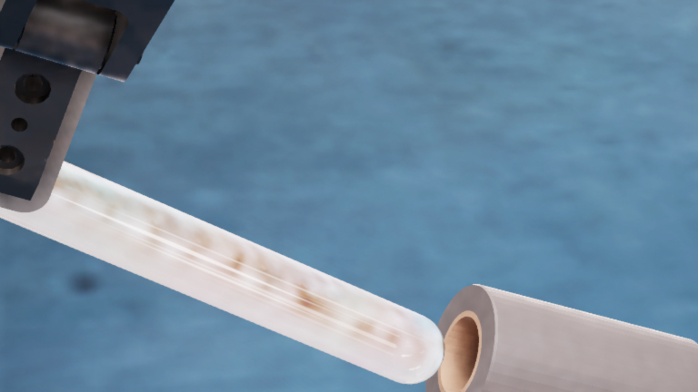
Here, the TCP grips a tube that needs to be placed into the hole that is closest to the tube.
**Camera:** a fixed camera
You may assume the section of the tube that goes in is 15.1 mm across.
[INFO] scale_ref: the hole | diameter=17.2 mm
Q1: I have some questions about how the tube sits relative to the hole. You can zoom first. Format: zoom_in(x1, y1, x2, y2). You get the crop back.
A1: zoom_in(240, 72, 560, 392)
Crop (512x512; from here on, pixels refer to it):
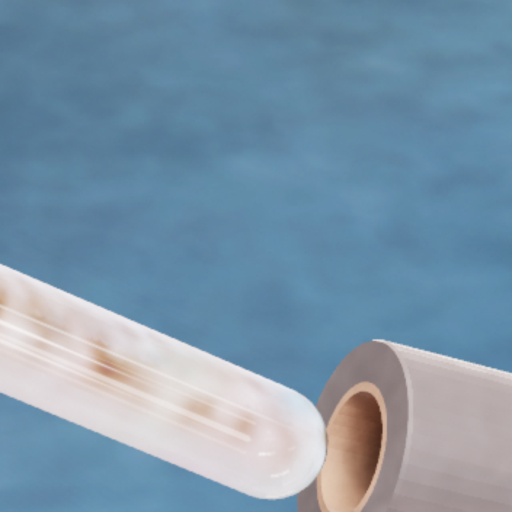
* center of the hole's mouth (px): x=351, y=453
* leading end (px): x=318, y=462
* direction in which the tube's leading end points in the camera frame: [0.85, 0.38, 0.35]
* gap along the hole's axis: 4.5 mm
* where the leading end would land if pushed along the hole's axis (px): x=348, y=469
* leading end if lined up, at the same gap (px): x=321, y=446
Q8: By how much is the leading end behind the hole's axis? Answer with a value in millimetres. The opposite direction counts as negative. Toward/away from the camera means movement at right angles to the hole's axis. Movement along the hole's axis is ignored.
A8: -0.3
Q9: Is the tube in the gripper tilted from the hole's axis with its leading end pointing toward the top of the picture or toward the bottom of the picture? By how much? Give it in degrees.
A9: 8° down
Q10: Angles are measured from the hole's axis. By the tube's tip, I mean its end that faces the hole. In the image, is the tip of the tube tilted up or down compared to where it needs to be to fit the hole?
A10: down
